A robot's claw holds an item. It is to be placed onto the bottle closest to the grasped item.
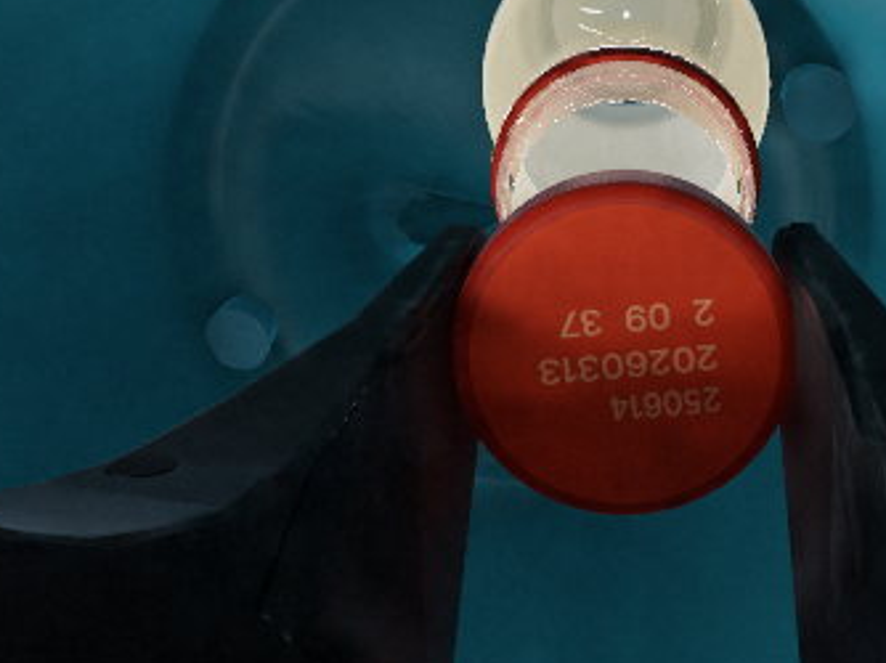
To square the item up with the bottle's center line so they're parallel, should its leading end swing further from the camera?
No
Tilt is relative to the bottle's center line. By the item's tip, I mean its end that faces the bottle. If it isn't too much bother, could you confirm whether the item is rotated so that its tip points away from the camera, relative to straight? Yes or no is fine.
Yes
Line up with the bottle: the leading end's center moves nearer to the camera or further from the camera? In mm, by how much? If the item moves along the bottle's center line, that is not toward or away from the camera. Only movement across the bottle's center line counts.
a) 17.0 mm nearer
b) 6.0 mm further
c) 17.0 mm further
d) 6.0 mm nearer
d
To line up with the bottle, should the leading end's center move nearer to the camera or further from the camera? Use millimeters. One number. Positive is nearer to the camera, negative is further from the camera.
6.0
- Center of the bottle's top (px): [625, 210]
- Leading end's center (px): [624, 332]
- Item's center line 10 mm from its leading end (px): [625, 355]
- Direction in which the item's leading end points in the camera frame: [-0.02, -0.17, 0.99]
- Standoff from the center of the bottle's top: 26.0 mm
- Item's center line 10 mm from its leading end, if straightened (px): [624, 372]
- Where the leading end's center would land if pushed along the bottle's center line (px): [624, 250]
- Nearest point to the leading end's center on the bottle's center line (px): [625, 287]
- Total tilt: 12°
